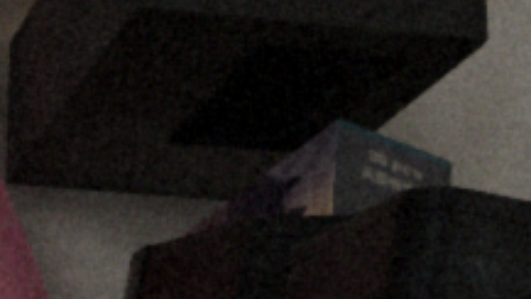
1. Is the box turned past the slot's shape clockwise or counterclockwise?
clockwise

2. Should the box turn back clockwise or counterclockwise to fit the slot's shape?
counterclockwise

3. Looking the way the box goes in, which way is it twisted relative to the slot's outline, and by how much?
Clockwise, 13°

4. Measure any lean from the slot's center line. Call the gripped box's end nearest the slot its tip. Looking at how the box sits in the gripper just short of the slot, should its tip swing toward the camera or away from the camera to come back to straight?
Its tip should swing 14° toward the camera.

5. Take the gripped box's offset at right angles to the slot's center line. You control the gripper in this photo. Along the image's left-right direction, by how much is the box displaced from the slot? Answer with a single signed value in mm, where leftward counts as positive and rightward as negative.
-5 mm

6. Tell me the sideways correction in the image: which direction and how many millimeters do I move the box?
Left, 5 mm

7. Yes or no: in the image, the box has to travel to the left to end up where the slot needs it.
Yes

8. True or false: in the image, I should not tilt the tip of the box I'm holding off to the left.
False

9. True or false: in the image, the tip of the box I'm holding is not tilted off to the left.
True

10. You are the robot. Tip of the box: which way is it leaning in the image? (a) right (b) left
a
